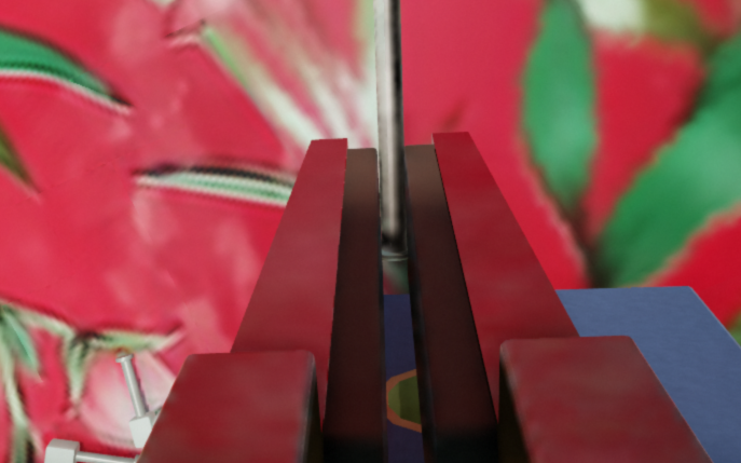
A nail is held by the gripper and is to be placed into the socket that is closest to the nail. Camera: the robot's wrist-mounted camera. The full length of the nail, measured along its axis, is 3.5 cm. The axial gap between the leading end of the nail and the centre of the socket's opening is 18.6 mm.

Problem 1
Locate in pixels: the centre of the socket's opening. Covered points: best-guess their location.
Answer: x=432, y=398
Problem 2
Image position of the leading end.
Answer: x=394, y=254
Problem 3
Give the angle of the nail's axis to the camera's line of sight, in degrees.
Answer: 73
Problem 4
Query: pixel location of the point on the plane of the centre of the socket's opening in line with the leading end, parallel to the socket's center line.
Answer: x=398, y=406
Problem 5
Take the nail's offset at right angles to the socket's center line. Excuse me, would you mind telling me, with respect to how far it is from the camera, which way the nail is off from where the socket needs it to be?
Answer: Too near the camera
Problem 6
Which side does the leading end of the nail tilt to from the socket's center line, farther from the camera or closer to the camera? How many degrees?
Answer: 7° closer
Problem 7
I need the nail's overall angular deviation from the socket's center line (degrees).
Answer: 7
